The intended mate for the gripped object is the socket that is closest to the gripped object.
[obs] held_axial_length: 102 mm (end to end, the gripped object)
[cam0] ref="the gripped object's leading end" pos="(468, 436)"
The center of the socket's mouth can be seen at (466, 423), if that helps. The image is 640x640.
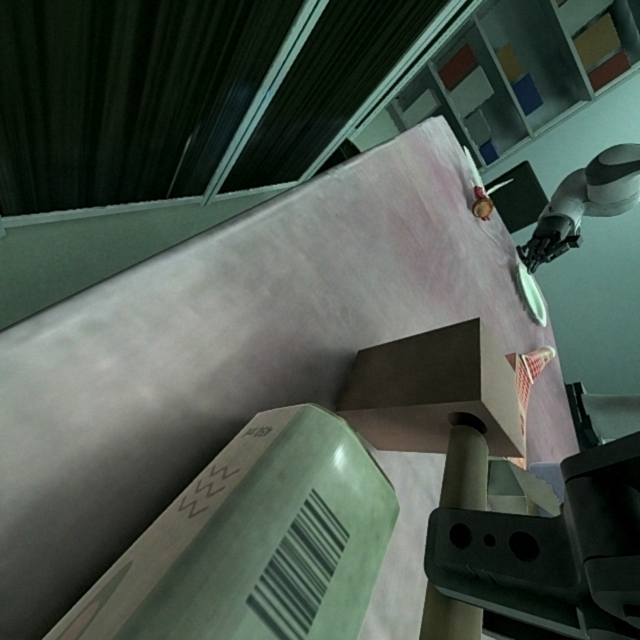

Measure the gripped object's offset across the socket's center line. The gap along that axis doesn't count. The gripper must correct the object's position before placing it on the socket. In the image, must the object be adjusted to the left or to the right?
To the left
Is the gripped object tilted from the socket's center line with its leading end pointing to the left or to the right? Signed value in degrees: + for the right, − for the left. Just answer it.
3.4
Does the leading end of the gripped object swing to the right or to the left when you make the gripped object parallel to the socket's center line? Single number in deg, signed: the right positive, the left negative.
-3.4
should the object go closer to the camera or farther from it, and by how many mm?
closer to the camera, 8.9 mm
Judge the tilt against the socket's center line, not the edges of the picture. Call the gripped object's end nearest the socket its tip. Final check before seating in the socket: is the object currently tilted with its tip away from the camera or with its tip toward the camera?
It is tilted with its tip 6.1° away from the camera.
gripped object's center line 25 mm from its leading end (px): (463, 490)
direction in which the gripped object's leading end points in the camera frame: [0.46, -0.58, 0.68]
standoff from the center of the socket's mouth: 1.4 mm
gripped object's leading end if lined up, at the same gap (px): (466, 426)
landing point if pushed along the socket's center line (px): (468, 433)
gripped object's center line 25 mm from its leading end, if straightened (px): (468, 494)
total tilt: 7.0°
